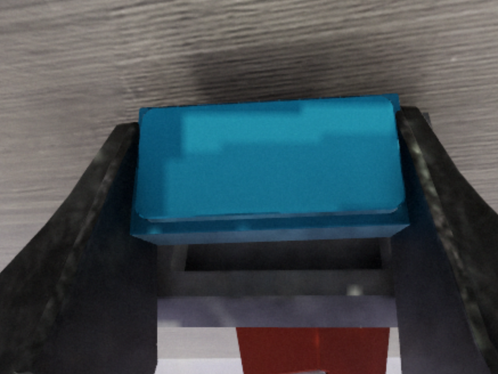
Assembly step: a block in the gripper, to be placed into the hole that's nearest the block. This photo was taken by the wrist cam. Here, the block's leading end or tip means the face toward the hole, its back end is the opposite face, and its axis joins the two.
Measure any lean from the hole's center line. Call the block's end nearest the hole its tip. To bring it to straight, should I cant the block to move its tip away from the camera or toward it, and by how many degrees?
Tip toward the camera, 17°

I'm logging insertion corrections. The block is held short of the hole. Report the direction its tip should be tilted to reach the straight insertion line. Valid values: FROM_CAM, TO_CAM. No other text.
TO_CAM

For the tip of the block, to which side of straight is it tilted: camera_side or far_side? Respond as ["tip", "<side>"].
["tip", "far_side"]

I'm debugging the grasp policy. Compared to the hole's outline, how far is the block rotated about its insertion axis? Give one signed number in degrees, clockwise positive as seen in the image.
-2°

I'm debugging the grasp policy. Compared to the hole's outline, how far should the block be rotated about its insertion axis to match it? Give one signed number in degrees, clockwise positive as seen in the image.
2°
